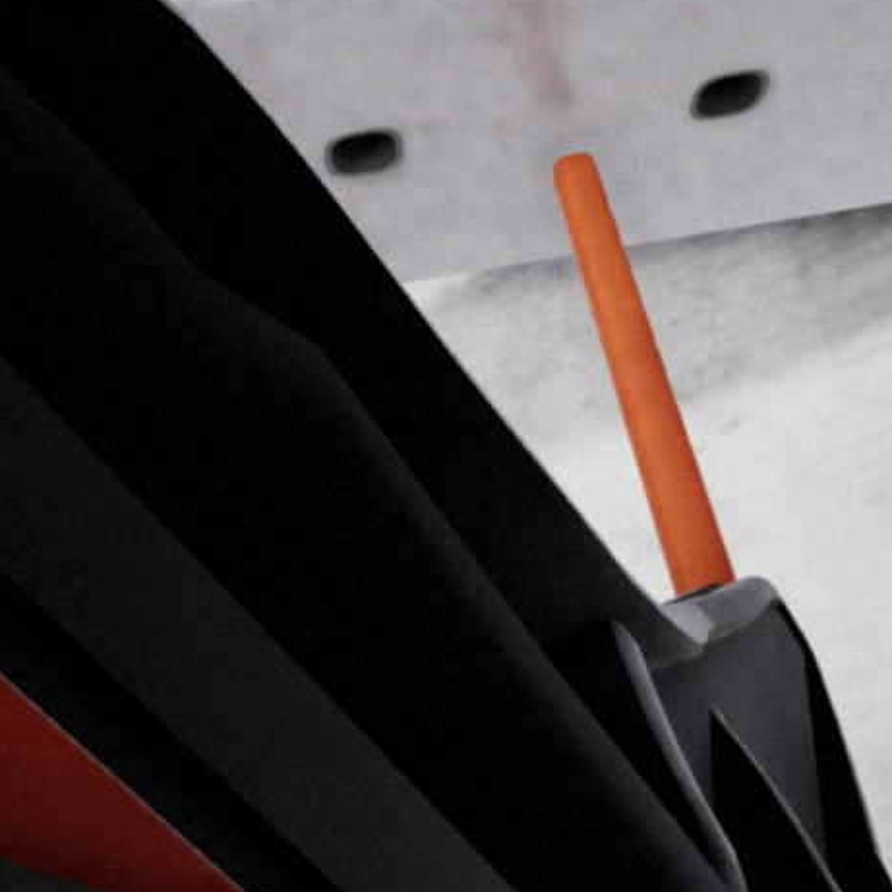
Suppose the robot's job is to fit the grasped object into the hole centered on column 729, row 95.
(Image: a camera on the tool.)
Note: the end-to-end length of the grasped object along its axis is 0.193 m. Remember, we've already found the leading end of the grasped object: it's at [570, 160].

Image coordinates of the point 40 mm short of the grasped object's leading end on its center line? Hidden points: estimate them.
[679, 505]
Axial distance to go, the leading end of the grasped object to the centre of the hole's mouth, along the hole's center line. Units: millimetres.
4.4 mm
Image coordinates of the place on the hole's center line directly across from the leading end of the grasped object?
[739, 128]
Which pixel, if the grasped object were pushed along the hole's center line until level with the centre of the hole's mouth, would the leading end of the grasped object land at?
[562, 127]
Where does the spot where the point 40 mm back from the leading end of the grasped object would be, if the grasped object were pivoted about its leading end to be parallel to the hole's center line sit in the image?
[656, 501]
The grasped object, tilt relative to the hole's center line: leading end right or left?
left
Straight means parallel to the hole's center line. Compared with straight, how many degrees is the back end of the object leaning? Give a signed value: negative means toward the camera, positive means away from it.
+6°
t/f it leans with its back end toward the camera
false
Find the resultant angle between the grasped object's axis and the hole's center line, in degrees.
7°
